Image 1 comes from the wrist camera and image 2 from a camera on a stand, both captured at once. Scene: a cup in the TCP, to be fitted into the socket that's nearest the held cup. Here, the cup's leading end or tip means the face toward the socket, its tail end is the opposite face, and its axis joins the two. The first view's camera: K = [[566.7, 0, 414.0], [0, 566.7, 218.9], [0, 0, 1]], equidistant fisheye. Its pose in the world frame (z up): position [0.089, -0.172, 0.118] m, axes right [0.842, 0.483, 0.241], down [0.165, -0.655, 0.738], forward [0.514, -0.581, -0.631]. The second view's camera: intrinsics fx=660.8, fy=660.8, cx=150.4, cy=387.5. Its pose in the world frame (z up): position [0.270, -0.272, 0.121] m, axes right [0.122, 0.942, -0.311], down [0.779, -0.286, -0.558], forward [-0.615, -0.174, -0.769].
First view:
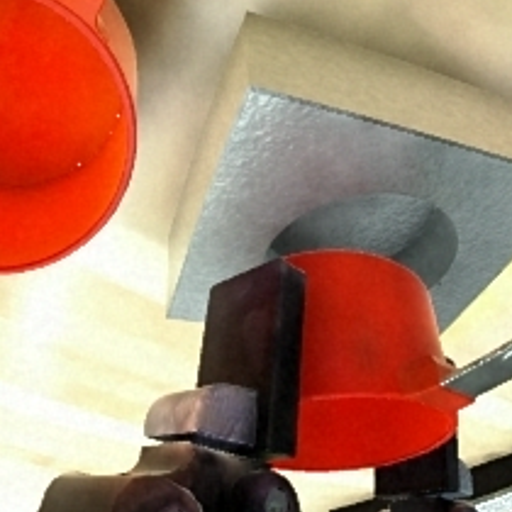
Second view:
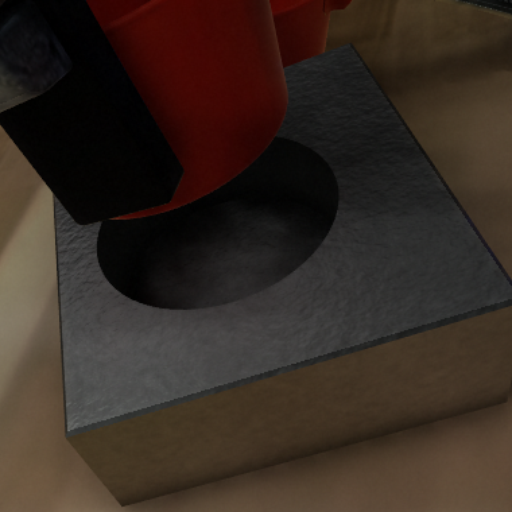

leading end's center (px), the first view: (327, 306)
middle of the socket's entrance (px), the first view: (362, 264)
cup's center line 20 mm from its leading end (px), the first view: (333, 380)
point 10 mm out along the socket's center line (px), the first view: (369, 295)
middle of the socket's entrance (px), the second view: (211, 214)
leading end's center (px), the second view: (171, 145)
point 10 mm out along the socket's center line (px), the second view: (199, 177)
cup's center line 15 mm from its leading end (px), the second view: (144, 79)
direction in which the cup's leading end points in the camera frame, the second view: [0.37, 0.60, 0.71]
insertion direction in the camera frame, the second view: [0.31, 0.56, 0.77]
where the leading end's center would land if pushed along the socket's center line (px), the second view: (187, 191)
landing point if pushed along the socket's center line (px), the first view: (320, 267)

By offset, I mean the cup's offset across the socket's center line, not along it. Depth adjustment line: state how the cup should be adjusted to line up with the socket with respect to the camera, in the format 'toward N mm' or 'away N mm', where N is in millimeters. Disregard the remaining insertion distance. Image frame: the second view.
toward 10.6 mm

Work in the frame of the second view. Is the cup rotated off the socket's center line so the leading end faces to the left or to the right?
right

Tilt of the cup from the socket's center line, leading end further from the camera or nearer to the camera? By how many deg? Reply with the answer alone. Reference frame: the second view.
nearer, 5°

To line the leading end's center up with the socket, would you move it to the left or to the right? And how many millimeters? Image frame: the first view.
right, 10.9 mm
